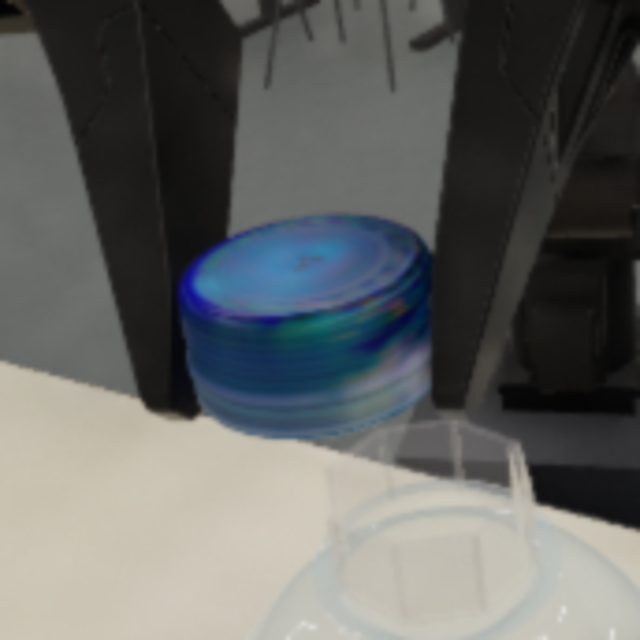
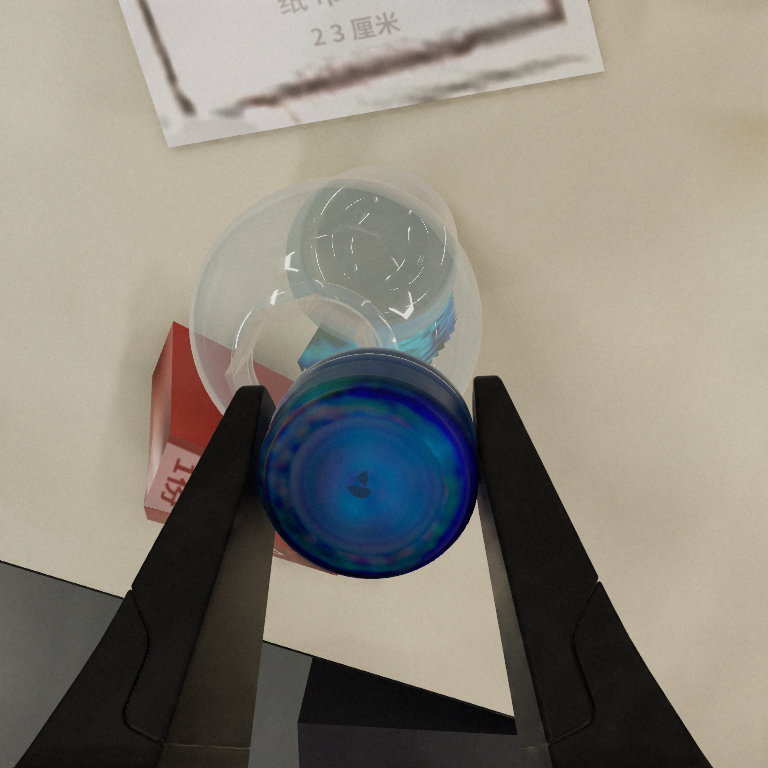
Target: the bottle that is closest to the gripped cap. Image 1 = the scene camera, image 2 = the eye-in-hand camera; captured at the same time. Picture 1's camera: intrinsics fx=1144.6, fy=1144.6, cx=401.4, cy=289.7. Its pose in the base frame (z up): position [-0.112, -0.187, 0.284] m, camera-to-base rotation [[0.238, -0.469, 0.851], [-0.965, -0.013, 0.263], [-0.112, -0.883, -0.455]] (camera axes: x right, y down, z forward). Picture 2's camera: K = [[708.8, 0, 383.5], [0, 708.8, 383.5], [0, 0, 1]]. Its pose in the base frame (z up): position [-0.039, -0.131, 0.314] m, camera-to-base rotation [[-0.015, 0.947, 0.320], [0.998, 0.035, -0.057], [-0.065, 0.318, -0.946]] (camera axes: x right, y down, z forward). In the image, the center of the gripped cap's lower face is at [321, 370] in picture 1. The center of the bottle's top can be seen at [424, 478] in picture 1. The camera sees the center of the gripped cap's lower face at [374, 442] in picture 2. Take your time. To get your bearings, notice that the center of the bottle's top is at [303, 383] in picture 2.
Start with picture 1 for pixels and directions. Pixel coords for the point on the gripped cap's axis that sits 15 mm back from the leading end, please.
[303, 265]
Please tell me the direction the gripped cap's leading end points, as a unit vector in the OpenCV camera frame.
[0.12, 0.89, 0.45]
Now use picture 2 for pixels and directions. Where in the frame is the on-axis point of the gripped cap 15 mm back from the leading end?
[366, 485]
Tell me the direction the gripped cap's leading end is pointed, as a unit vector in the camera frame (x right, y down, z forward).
[0.06, -0.33, 0.94]
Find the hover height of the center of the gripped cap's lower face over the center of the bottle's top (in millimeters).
12.3 mm
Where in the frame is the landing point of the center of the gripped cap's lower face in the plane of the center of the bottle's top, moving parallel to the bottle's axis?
[379, 415]
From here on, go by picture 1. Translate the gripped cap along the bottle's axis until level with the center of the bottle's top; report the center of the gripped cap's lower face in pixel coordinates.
[335, 448]
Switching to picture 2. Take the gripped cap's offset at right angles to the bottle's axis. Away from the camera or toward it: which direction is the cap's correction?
Toward the camera.
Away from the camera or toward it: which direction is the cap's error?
Away from the camera.
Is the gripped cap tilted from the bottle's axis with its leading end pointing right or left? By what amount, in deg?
0°
